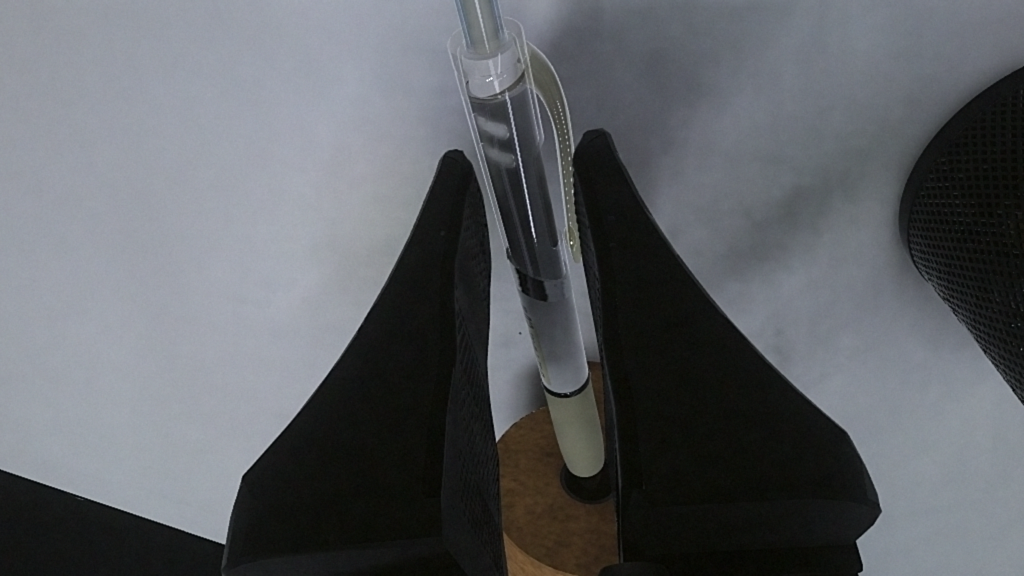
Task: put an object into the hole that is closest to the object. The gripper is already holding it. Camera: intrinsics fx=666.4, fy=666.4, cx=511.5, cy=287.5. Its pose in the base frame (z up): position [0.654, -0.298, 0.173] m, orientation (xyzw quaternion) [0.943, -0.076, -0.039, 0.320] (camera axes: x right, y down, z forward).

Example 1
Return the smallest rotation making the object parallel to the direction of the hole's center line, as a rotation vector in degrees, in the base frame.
[-9, 1, -10]

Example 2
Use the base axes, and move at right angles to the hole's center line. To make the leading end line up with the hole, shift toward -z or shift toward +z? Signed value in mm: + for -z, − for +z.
3

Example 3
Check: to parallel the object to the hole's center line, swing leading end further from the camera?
No

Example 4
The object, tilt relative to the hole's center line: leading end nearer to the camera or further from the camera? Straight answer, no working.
Further

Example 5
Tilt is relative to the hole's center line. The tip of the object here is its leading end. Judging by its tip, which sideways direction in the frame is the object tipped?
Right

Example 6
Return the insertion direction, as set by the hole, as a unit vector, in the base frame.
[-0.15, -0.99, 0.00]

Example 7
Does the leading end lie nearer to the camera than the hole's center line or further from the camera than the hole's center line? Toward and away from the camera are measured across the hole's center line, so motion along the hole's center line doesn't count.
Nearer

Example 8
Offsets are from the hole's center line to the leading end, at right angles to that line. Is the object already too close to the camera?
Yes
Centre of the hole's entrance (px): (590, 478)
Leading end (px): (590, 483)
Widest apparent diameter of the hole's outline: 53 px
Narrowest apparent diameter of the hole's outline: 43 px
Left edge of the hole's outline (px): (564, 474)
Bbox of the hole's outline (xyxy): [564, 457, 616, 500]
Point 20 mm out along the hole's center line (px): (594, 433)
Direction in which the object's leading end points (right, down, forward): [0.19, 0.67, 0.71]
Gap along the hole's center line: 1 mm
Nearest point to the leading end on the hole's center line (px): (590, 475)
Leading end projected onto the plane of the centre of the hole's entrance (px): (590, 486)
